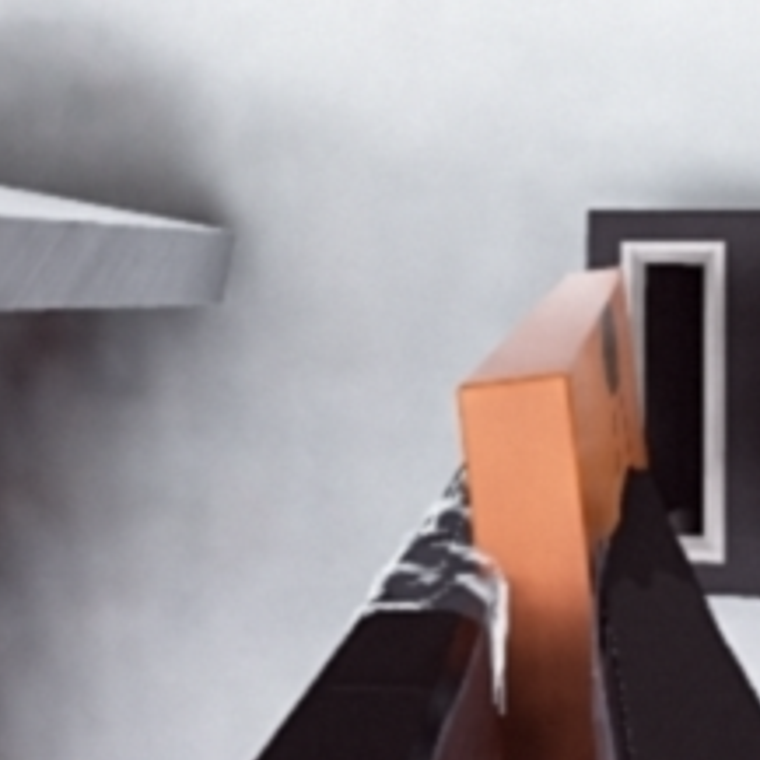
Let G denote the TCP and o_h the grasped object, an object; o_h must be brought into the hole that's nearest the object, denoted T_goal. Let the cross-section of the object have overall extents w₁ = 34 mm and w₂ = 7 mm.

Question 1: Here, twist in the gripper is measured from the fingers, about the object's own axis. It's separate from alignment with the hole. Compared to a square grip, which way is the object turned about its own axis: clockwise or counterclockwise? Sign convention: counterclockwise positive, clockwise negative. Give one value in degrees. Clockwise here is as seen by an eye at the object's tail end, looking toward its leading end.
+8
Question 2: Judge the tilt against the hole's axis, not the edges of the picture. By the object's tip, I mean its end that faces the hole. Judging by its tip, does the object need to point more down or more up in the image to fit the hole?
down
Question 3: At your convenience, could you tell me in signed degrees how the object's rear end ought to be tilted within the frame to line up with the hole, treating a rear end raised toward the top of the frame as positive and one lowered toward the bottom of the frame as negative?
+5°
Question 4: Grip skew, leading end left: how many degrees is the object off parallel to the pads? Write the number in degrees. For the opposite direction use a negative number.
0
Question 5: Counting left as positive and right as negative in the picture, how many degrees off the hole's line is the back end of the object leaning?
-11°
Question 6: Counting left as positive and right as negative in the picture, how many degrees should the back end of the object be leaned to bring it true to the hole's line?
11°
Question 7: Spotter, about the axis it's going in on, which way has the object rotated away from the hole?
Counterclockwise
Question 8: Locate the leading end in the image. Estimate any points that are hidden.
(611, 413)
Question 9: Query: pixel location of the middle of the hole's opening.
(671, 398)
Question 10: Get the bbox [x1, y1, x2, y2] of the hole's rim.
[630, 254, 712, 547]
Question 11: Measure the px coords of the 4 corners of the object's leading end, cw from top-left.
(565, 274), (623, 267), (658, 554), (599, 561)
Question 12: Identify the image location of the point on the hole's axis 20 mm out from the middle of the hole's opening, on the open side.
(639, 410)
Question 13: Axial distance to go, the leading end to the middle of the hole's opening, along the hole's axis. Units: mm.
Hard to tell from nearly end-on: probably 13 to 35 mm. A look from the side would help.
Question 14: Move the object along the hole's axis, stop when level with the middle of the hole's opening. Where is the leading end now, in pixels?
(651, 399)
